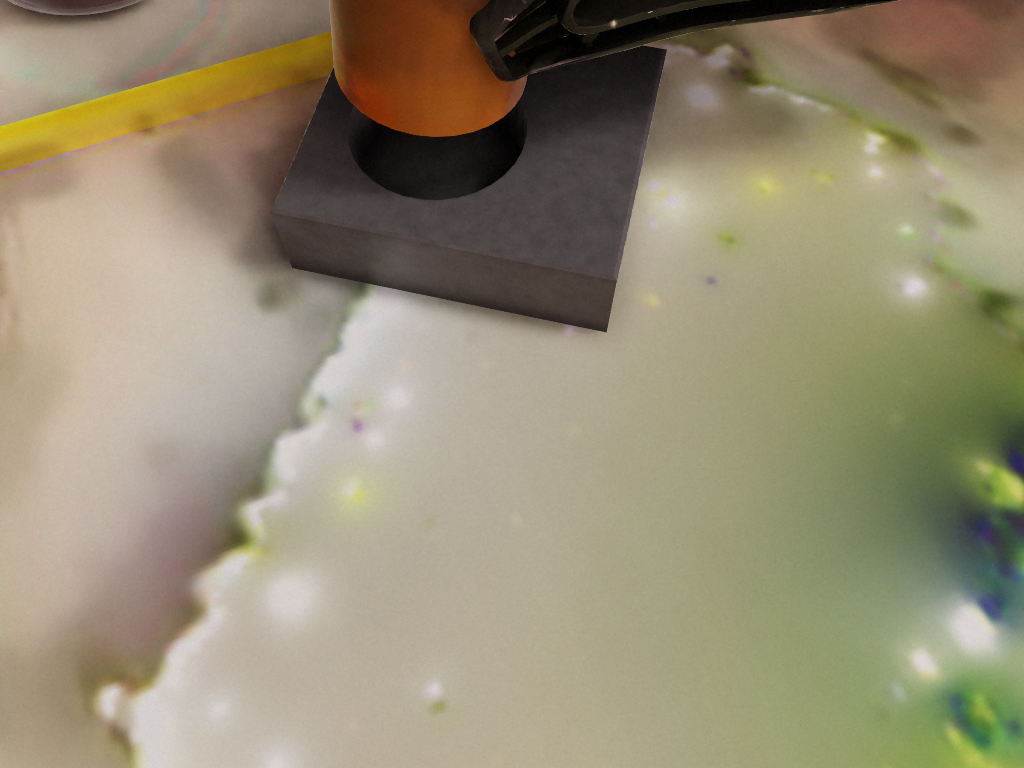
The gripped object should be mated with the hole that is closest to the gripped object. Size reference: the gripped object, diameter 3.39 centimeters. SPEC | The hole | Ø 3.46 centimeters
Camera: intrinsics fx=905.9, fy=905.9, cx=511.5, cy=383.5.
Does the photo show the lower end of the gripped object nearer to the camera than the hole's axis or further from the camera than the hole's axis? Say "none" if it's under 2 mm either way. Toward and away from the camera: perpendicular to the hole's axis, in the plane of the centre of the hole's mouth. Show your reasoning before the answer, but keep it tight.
Bottom at (431, 64), hole at (437, 127)
Gap along the axis ≈ 16.5 mm
Pushed straight in, it lands at (438, 129)
Its miss has a component of 2.3 px nearer to the camera
Scale that way ≈ 4.02 px/mm
Offset = 2.3 / 4.02 = 0.6 mm
So: none

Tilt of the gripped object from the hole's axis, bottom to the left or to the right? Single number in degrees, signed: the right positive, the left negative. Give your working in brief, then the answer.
Bottom at (431, 64)
10 mm back along its center line: (433, 17)
If it were straight, that would be at (426, 19)
The difference has a component of 6.7 px to the right
At about 6.01 px/mm, that's 6.7 / 6.01 = 1.1 mm
Its top leans asin(1.1 / 10) = 6° that way, so its bottom points to the left
So: -6

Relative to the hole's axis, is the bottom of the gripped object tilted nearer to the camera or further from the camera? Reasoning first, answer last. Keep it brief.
If it were straight, the gripped object would be seen about 45° from end-on
It's seen about 48° from end-on
Its top leans 48 - 45 = 3° further from the camera, so its bottom points nearer to the camera
So: nearer
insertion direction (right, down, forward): [0.00, 0.44, 0.90]
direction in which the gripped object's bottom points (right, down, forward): [-0.11, 0.48, 0.87]
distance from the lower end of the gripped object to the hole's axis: 0.6 mm
